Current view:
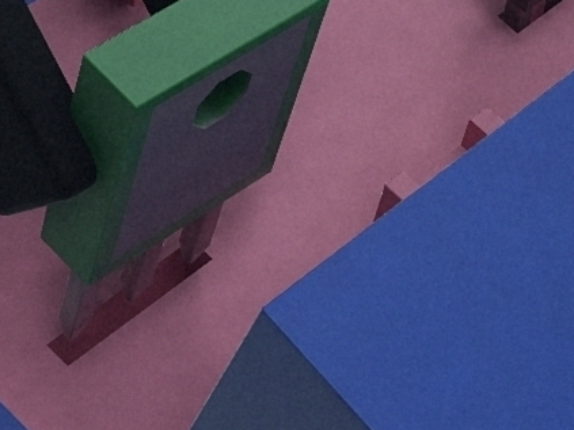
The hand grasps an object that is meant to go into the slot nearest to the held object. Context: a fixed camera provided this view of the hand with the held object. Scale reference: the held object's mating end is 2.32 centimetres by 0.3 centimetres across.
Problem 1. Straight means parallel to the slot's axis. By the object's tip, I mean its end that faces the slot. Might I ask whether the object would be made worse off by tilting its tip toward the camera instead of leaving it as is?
Yes
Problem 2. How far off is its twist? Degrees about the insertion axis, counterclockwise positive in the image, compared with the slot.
-1.5
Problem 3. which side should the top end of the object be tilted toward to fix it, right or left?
left
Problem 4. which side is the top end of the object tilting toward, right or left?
right
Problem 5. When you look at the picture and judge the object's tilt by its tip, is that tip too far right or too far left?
The tip is too far left.
